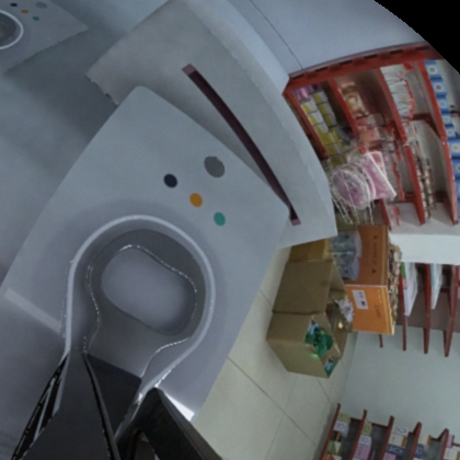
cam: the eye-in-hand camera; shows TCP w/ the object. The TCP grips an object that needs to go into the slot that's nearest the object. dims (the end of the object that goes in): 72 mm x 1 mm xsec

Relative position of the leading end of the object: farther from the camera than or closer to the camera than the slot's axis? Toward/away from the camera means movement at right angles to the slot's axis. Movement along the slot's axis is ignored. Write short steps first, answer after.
Leading end at (225, 146), slot at (253, 149)
Gap along the axis ≈ 13.6 mm
Pushed straight in, it lands at (229, 133)
Its miss has a component of 9.7 px closer to the camera
Scale that way ≈ 2.18 px/mm
Offset = 9.7 / 2.18 = 4.4 mm
Answer: Closer
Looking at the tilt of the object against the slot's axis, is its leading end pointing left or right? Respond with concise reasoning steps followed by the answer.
Leading end at (225, 146)
50 mm back along its center line: (163, 260)
If it were straight, that would be at (196, 233)
The difference has a component of 31.1 px left
At about 3.83 px/mm, that's 31.1 / 3.83 = 8.1 mm
Its back end leans asin(8.1 / 50) = 9° that way, so its leading end points right
Answer: Right
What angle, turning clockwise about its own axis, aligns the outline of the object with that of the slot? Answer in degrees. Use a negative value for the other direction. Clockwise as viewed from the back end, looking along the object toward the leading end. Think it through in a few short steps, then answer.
Across its leading end, its midline runs from (140, 84) to (289, 209)
Matched to the slot, that would run from (150, 73) to (275, 211)
So it's rolled about 11° counterclockwise
Answer: 11
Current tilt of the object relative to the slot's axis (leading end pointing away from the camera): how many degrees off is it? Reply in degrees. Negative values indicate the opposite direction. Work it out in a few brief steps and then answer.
Leading end at (225, 146)
50 mm back along its center line: (163, 260)
If it were straight, that would be at (196, 233)
The difference has a component of 44.5 px farther from the camera
At about 2.61 px/mm, that's 44.5 / 2.61 = 17.0 mm
Its back end leans asin(17.0 / 50) = 20° that way, so its leading end points closer to the camera
Answer: -20
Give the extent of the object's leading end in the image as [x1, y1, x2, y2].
[139, 85, 289, 209]
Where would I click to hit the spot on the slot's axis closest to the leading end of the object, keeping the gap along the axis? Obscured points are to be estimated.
(250, 164)
